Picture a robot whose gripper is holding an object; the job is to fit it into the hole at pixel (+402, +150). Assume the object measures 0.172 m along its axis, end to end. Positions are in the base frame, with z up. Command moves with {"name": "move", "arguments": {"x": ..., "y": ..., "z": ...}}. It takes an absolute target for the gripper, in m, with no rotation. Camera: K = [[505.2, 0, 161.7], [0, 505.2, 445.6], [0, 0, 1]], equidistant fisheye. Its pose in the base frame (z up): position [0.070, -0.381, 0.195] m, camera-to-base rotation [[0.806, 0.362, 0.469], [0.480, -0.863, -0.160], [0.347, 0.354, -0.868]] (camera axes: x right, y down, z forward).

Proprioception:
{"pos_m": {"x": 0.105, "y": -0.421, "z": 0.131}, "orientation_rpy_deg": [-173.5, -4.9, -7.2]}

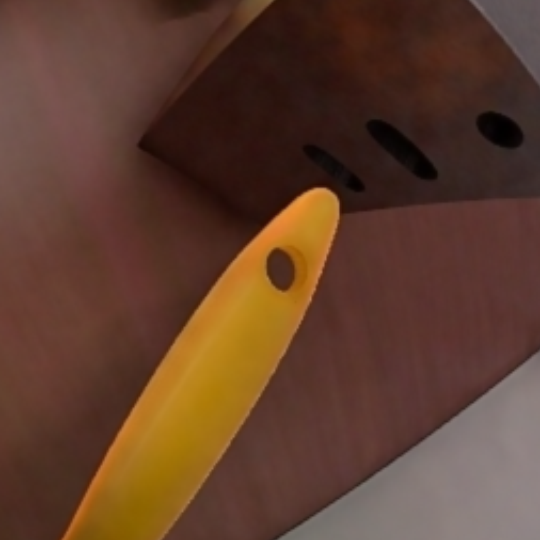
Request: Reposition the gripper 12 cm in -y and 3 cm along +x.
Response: {"name": "move", "arguments": {"x": 0.135, "y": -0.541, "z": 0.131}}
